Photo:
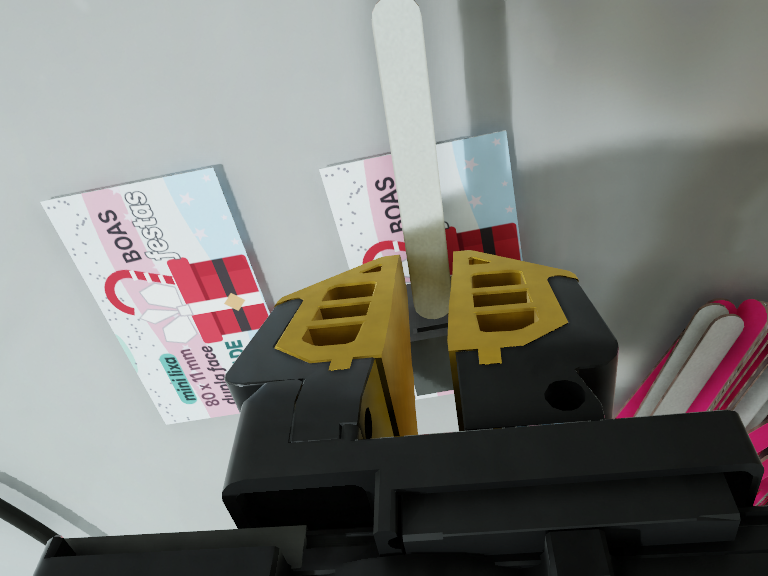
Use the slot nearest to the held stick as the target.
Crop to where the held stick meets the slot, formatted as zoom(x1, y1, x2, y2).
zoom(350, 230, 510, 390)
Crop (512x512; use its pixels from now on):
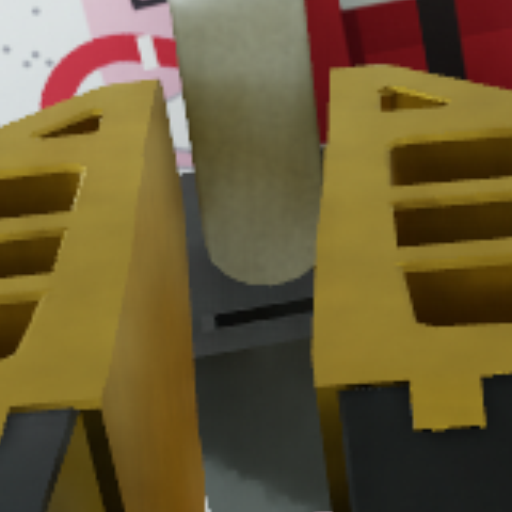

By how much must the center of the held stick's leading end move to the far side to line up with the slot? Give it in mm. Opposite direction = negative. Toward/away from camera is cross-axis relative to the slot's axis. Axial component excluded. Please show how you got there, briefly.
Leading end at [272, 281], slot at [277, 310]
Gap along the axis ≈ 5.0 mm
Pushed straight in, it lands at [283, 327]
Its miss has a component of 17.7 px to the near side
Scale that way ≈ 7.59 px/mm
Offset = 17.7 / 7.59 = 2.3 mm
Final answer: 2.3

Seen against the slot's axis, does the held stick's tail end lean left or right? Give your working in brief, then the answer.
Leading end at [272, 281]
20 mm back along its center line: [246, 77]
If it were straight, that would be at [227, 82]
The difference has a component of 19.5 px right
At about 13.01 px/mm, that's 19.5 / 13.01 = 1.5 mm
Its tail end leans asin(1.5 / 20) = 4° that way, so its leading end points left
Final answer: Right

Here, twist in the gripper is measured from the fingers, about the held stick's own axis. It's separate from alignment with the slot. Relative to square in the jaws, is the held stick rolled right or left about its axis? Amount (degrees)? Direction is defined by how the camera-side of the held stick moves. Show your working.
Across its leading end, its midline runs from [229, 286] to [316, 276]
Square in the fingers, that would run from [229, 284] to [316, 277]
So it's rolled about 3° right
Final answer: 3° right

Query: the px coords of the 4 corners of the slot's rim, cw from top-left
[213, 315], [340, 292], [342, 306], [214, 329]

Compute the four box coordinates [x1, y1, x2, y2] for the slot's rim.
[213, 292, 342, 329]

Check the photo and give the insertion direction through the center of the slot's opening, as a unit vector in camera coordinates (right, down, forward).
[0.22, 0.79, 0.57]

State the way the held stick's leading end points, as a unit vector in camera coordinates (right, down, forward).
[0.14, 0.81, 0.57]

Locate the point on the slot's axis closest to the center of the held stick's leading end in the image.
[267, 264]
